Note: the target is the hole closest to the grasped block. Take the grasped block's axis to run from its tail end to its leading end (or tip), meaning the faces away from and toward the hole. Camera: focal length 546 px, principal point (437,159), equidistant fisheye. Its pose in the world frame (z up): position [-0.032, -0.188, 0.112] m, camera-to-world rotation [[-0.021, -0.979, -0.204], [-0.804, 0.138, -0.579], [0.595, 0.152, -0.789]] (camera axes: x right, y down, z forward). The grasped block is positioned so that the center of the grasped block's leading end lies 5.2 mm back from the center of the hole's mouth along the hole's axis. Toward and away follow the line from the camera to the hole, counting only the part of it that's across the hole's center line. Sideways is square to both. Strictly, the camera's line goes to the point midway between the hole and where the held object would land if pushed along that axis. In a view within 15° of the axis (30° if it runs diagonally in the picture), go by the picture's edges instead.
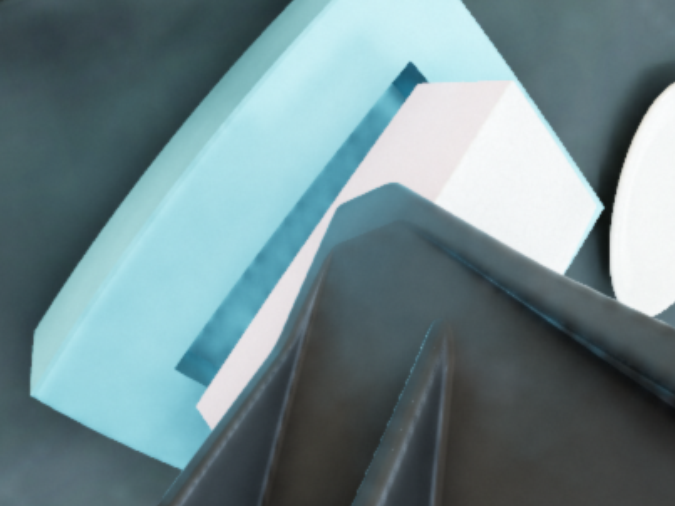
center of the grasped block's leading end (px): (373,287)
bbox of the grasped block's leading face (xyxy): [195, 82, 507, 468]
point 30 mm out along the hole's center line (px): (456,324)
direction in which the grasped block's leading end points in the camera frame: [-0.65, -0.08, 0.75]
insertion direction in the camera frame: [-0.59, -0.15, 0.79]
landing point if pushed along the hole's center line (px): (359,277)
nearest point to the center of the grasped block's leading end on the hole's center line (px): (371,272)
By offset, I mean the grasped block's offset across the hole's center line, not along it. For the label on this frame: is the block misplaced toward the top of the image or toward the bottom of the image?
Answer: Bottom
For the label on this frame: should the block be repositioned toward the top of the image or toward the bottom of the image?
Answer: Top
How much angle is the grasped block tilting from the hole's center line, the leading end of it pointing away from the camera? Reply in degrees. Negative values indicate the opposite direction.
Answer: -1
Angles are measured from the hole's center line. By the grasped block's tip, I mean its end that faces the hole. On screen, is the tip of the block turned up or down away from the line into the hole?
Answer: down
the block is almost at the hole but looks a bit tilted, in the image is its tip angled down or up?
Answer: its tip is angled down.
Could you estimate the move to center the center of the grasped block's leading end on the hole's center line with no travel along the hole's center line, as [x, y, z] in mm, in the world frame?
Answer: [3.0, 0.2, 0.0]
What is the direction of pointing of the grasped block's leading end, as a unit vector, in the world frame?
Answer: [-0.06, 0.08, -0.99]
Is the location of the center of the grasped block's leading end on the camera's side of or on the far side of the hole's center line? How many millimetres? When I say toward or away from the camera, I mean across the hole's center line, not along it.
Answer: 2 mm to the far side
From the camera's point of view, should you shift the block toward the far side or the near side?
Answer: The near side
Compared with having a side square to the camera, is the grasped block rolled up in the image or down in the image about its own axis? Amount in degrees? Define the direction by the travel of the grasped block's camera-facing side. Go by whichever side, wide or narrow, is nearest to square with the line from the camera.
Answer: 10° up
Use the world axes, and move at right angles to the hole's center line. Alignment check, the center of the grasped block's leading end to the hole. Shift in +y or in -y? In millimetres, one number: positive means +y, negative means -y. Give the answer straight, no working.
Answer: 0
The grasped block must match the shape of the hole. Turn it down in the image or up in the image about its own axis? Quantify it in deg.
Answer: 0°
